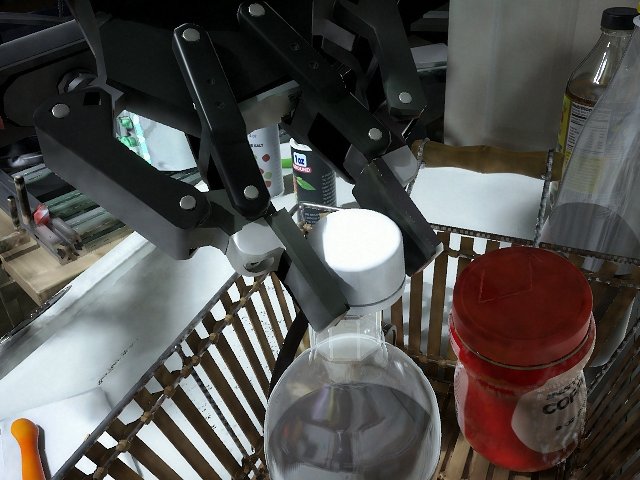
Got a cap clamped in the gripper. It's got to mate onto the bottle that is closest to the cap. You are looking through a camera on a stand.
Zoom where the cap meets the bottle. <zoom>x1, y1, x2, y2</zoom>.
<zoom>240, 190, 450, 400</zoom>
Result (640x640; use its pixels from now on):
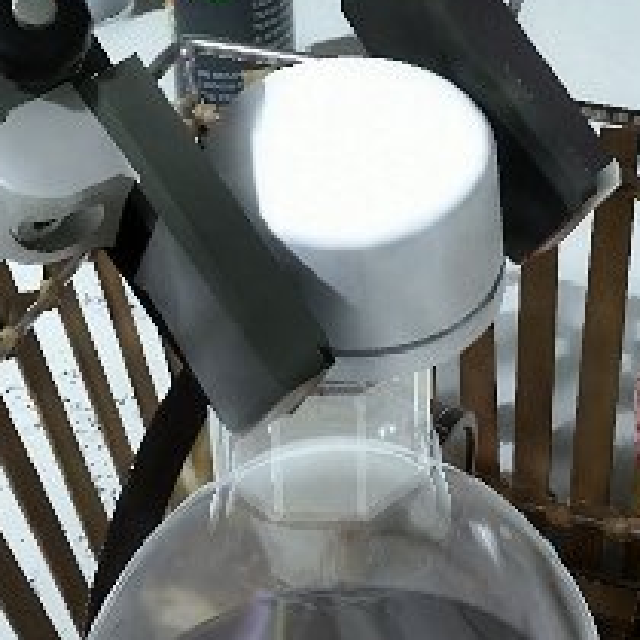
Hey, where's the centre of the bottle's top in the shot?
(319, 332)
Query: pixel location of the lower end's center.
(361, 278)
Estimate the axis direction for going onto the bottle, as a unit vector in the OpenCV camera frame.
[0.06, 0.84, 0.54]
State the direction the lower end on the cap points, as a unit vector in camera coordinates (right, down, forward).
[0.09, 0.76, 0.64]
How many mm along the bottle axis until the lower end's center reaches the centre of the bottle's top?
6.7 mm
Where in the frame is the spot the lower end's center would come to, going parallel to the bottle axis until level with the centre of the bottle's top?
(362, 326)
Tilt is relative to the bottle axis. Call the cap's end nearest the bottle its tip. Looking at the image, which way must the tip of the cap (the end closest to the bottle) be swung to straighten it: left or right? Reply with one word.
left
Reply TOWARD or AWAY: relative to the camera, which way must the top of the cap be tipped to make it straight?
AWAY
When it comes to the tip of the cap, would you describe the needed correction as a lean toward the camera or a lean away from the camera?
Toward
